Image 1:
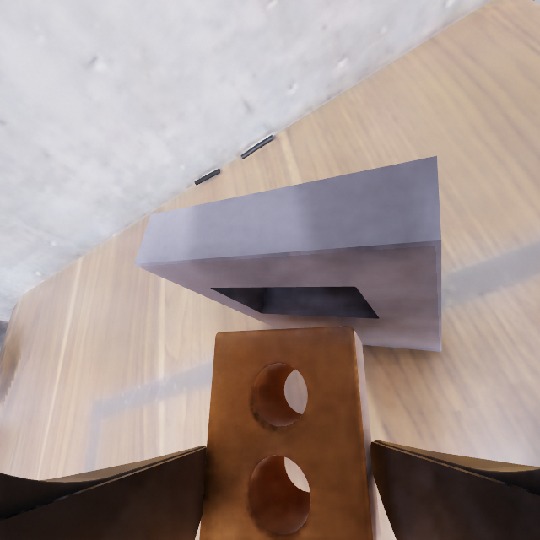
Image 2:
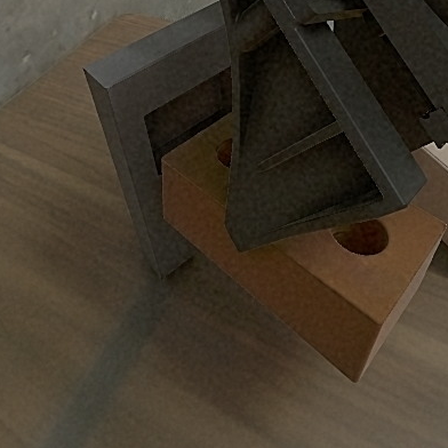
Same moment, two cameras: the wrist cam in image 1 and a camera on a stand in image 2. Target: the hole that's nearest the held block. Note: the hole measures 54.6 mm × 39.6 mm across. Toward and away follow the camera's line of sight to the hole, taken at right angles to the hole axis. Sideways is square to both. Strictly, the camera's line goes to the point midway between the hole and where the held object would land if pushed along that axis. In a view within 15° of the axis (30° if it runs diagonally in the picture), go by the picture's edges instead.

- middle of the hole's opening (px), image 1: [296, 303]
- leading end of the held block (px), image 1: [293, 335]
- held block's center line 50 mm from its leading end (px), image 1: [295, 473]
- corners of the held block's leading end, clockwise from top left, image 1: [214, 331], [353, 325], [361, 339], [253, 342]
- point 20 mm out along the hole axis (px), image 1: [289, 357]
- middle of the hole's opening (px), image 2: [197, 119]
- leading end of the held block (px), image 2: [202, 159]
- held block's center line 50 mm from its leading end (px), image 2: [286, 219]
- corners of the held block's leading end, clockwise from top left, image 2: [159, 157], [240, 104], [235, 161], [161, 217]
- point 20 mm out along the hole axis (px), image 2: [223, 140]
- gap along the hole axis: 10 mm
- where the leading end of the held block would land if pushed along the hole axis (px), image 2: [189, 149]
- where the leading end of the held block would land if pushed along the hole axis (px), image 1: [295, 312]

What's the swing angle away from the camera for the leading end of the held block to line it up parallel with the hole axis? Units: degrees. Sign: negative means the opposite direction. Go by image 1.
0

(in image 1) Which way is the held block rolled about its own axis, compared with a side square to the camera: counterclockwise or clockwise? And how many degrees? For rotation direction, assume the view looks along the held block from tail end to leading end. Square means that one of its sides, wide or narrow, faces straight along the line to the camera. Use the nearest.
counterclockwise, 16°

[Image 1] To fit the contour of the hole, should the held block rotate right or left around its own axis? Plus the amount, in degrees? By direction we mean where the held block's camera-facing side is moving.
left, 8°

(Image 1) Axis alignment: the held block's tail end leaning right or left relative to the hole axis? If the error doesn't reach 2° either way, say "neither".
right

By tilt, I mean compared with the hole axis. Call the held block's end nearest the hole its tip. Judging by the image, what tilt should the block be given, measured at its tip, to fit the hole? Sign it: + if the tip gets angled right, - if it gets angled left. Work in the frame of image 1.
8°

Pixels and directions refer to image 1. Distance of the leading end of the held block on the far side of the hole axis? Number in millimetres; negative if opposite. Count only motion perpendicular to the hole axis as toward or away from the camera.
17

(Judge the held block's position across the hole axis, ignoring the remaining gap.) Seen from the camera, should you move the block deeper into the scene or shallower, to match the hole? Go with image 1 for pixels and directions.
Shallower

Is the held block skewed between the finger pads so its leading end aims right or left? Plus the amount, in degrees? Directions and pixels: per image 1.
right, 3°
